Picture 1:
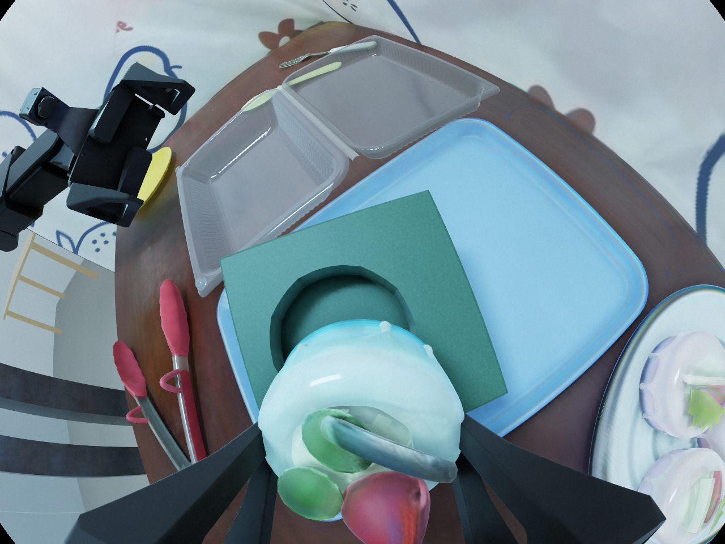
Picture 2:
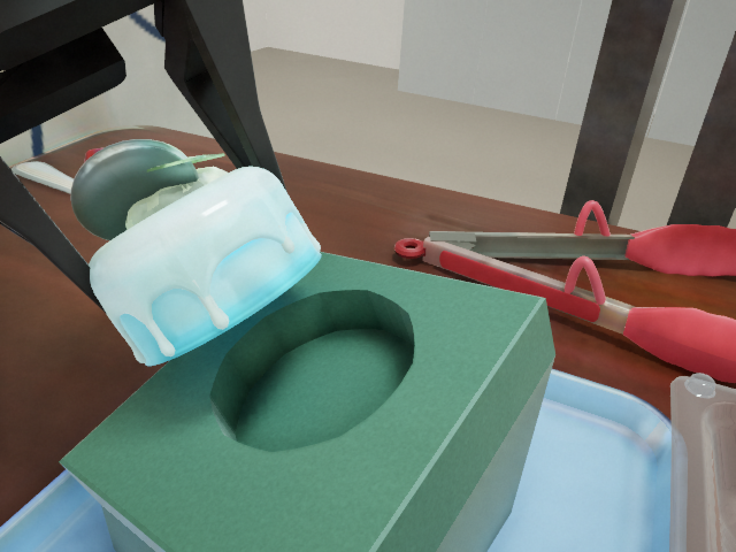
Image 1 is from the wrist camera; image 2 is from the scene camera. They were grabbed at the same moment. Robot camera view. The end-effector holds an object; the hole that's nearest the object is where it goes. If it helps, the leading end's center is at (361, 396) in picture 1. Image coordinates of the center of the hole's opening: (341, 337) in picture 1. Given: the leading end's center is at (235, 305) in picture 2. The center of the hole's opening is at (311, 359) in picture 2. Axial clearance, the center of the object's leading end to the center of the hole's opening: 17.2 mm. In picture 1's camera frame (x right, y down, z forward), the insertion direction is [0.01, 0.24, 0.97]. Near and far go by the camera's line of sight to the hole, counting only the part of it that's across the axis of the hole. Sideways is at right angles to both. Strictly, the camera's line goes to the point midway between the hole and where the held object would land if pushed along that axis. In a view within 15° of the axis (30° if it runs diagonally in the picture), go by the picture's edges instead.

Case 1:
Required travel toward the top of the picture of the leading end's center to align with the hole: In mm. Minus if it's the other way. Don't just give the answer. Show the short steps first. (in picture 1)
Leading end at (361, 396), hole at (341, 337)
Gap along the axis ≈ 17.2 mm
Pushed straight in, it lands at (362, 390)
Its miss has a component of 52.7 px toward the bottom of the picture
Scale that way ≈ 2.16 px/mm
Offset = 52.7 / 2.16 = 24.4 mm
Answer: +24.4
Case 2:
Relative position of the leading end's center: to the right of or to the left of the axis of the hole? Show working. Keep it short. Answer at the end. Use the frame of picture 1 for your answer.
Leading end at (361, 396), hole at (341, 337)
Gap along the axis ≈ 17.2 mm
Pushed straight in, it lands at (362, 390)
Its miss has a component of 21.1 px to the right
Scale that way ≈ 2.2 px/mm
Offset = 21.1 / 2.2 = 9.6 mm
Answer: Right
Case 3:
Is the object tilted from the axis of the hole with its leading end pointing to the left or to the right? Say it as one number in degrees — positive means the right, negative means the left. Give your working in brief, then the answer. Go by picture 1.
Leading end at (361, 396)
50 mm back along its center line: (361, 493)
If it were straight, that would be at (358, 430)
The difference has a component of 2.9 px to the right
At about 4.02 px/mm, that's 2.9 / 4.02 = 0.7 mm
Its back end leans asin(0.7 / 50) = 1° that way, so its leading end points to the left
Answer: -1
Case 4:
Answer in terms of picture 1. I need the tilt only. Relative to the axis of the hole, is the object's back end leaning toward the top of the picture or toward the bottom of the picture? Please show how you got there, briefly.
Leading end at (361, 396)
50 mm back along its center line: (361, 493)
If it were straight, that would be at (358, 430)
The difference has a component of 69.0 px toward the bottom of the picture
At about 3.47 px/mm, that's 69.0 / 3.47 = 19.9 mm
Its back end leans asin(19.9 / 50) = 23° that way, so its leading end points toward the top of the picture
Answer: Down
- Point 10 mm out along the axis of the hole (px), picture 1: (339, 336)
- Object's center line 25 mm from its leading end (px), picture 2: (193, 241)
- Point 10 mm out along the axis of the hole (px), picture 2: (299, 337)
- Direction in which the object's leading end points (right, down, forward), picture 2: [0.49, 0.84, 0.22]
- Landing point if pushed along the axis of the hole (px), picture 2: (256, 342)
